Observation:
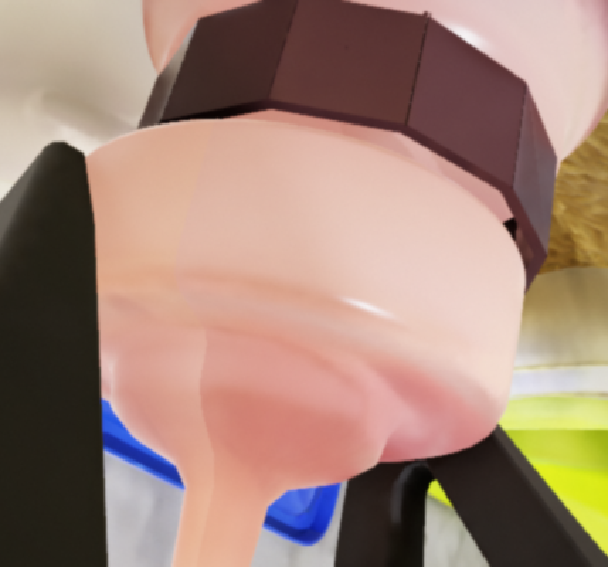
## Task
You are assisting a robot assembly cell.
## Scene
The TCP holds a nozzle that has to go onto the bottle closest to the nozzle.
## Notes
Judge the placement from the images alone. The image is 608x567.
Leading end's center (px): (286,259)
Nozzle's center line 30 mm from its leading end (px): (228,505)
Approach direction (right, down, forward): [0.22, -0.87, 0.44]
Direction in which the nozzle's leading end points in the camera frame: [0.20, -0.88, 0.44]
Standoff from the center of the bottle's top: 2 mm
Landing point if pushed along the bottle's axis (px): (289,247)
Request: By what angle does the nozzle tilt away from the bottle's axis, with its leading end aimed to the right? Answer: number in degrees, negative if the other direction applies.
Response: -1
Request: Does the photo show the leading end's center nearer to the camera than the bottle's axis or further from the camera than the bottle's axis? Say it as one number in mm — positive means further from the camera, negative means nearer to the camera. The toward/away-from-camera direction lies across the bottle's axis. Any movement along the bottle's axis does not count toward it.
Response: 3
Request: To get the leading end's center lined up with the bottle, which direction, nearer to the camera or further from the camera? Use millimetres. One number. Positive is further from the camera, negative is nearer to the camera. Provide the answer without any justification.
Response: -3
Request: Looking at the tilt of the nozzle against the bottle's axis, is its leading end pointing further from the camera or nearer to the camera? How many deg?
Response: 0°
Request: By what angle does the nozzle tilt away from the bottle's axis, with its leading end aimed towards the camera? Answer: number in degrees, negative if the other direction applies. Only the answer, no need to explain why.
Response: 0
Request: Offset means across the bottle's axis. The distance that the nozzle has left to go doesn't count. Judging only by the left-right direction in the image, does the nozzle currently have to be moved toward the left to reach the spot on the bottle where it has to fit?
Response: No
